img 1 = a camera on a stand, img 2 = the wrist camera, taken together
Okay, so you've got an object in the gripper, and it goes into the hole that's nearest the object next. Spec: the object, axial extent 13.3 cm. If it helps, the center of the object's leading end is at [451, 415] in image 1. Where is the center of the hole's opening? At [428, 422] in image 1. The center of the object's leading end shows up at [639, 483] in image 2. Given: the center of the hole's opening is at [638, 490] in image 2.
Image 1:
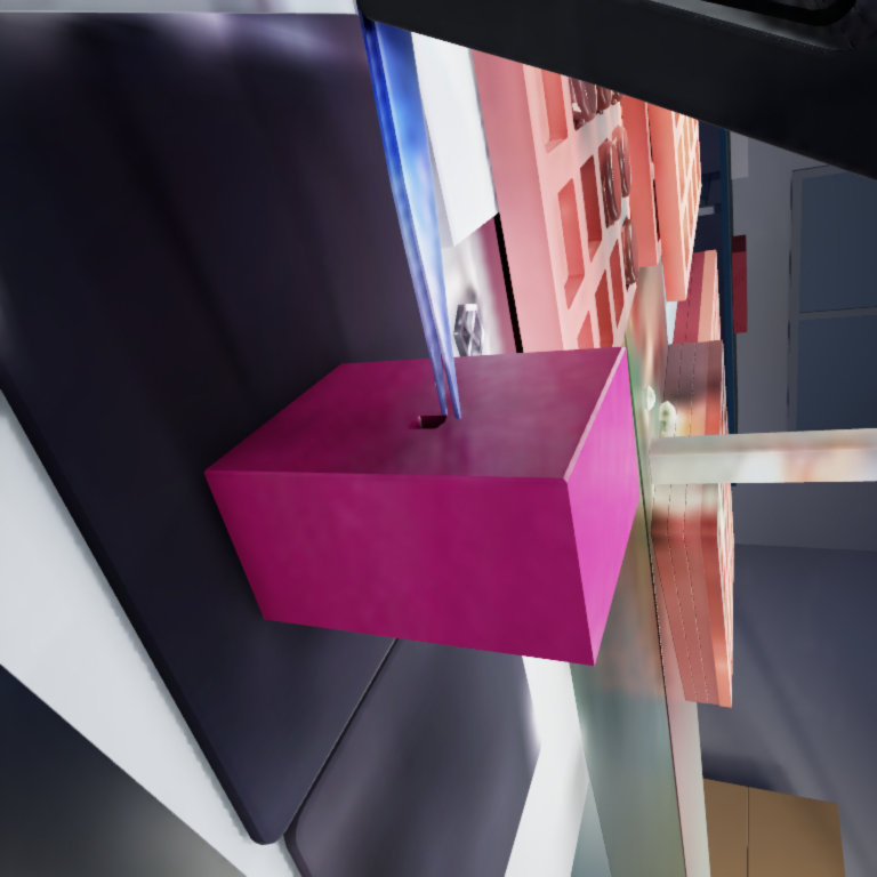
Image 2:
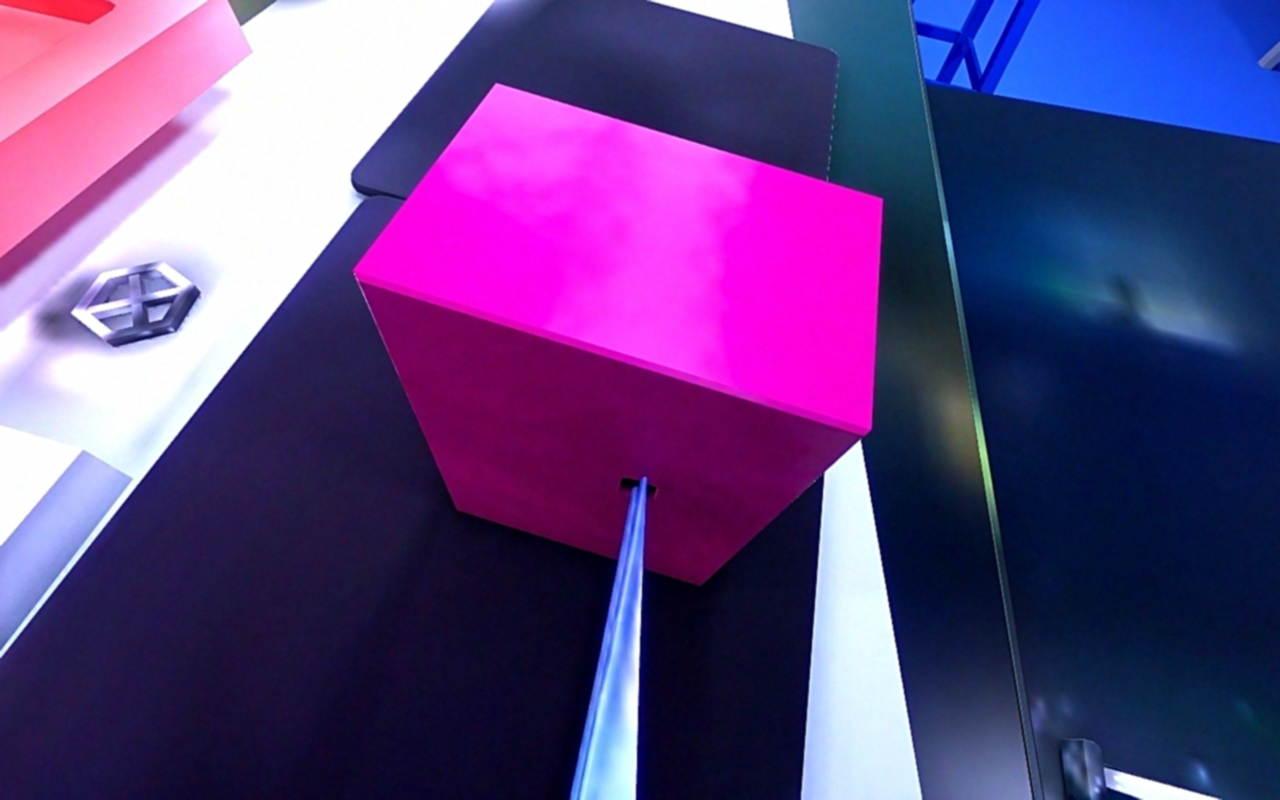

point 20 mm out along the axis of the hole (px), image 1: [406, 330]
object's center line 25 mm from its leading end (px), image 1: [433, 303]
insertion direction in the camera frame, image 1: [0.21, 0.88, 0.42]
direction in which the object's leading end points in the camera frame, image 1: [0.14, 0.80, 0.59]
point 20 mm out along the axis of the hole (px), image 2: [601, 616]
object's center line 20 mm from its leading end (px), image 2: [623, 619]
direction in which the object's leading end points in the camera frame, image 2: [0.10, -0.78, 0.62]
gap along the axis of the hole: 1 mm
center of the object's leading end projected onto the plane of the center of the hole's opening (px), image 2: [641, 476]
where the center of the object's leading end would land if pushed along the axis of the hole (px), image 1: [452, 421]

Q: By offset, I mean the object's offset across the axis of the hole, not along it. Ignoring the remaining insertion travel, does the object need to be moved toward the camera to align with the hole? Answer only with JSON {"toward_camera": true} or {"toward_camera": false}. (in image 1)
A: {"toward_camera": false}

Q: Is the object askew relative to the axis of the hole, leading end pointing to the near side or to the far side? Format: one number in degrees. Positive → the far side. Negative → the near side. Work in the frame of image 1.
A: 11

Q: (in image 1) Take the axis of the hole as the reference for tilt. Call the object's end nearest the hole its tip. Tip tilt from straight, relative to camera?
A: 11° away from the camera.

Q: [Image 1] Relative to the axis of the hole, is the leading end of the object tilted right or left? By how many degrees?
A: 3 deg left

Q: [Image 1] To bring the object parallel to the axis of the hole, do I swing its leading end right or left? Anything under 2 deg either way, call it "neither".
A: right

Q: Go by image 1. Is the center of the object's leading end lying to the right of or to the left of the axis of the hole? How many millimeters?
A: 5 mm right

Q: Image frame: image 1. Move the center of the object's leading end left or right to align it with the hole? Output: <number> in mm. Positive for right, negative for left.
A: -5
